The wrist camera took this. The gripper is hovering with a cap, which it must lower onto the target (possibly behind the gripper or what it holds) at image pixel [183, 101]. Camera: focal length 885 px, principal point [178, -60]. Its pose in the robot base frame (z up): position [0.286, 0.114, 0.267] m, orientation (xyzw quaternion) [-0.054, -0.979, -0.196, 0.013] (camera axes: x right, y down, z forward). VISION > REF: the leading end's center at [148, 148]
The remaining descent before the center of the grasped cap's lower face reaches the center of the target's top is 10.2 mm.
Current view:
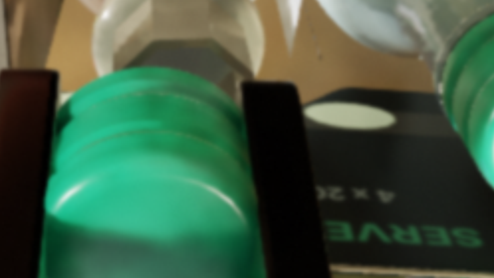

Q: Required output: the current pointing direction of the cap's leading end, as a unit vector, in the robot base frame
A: [-0.02, -0.08, -1.00]
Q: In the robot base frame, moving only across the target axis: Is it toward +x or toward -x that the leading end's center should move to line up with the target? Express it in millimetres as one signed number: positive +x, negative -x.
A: -4.9
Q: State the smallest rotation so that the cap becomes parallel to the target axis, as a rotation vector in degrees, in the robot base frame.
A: [5, -1, 0]
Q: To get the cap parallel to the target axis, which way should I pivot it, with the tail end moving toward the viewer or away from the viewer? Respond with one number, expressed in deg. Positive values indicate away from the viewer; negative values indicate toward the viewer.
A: -5
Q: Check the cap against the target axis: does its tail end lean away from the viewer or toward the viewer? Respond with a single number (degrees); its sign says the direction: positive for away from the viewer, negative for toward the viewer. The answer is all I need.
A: 5
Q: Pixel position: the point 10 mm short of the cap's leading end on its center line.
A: [149, 207]
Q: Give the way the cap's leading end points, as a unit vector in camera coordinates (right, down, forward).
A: [-0.04, -0.46, 0.89]
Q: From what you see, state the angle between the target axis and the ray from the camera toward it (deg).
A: 33 degrees
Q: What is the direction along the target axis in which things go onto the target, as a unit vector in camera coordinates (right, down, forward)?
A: [-0.05, -0.38, 0.92]
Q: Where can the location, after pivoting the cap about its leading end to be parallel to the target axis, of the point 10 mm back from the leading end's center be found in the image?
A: [150, 201]
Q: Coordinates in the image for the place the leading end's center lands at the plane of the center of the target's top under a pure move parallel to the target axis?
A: [147, 103]
